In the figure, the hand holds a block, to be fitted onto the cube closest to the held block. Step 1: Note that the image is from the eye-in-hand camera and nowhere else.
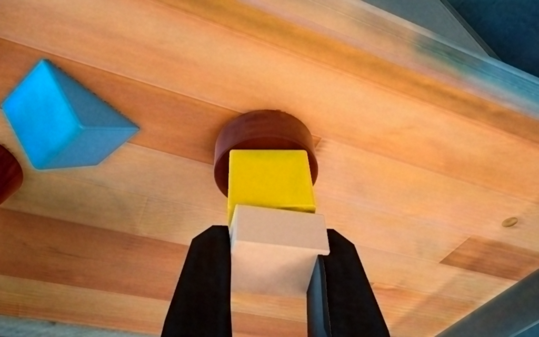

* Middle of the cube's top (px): (270, 234)
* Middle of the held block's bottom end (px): (271, 235)
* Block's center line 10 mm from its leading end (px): (272, 261)
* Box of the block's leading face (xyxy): [223, 202, 325, 262]
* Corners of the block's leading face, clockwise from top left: (236, 202), (325, 214), (300, 262), (223, 254)
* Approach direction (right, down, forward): [-0.05, -0.69, 0.72]
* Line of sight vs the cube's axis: 53 degrees
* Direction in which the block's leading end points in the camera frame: [-0.02, -0.70, 0.71]
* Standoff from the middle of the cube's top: 1.8 mm
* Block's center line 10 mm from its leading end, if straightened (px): (272, 261)
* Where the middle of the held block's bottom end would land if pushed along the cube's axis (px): (271, 231)

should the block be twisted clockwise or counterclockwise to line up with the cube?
counterclockwise

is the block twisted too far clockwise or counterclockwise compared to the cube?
clockwise

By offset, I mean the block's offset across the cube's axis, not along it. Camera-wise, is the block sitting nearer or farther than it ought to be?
nearer

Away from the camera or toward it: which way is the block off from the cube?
toward

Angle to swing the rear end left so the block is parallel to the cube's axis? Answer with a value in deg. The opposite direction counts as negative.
-2

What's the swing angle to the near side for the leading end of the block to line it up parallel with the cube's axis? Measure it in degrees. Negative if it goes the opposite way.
-1

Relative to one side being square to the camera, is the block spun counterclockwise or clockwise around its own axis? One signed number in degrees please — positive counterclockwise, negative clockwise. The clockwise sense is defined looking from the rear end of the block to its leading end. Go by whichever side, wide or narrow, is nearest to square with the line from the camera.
-14

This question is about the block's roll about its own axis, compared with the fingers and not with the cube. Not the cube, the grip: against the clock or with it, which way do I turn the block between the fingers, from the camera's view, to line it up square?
against

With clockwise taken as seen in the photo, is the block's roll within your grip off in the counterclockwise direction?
No
